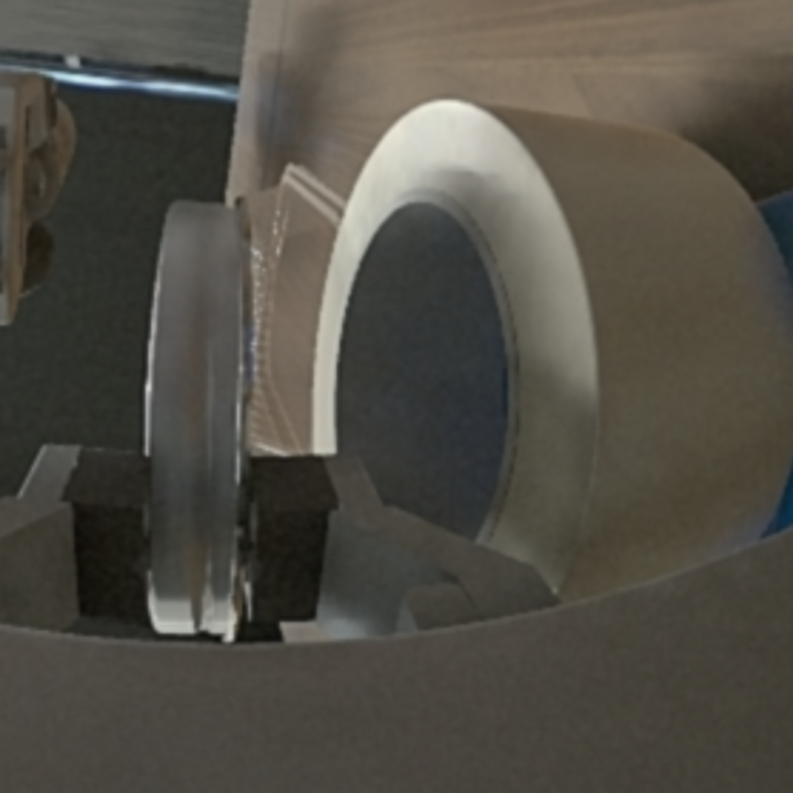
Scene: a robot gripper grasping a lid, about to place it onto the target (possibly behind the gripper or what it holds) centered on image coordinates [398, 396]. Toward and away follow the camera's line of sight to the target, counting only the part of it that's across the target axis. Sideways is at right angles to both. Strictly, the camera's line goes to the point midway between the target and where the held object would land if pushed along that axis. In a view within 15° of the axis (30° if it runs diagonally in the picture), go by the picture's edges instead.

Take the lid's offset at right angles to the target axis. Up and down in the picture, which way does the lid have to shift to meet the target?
Up

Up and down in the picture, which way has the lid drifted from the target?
Down

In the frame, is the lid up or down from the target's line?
It's down from the line in the frame.

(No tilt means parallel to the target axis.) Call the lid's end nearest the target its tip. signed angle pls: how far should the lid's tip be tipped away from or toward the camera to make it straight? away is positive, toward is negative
+8°

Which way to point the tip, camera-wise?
Away from the camera.

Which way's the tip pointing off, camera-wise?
Toward the camera.

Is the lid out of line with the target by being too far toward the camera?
No
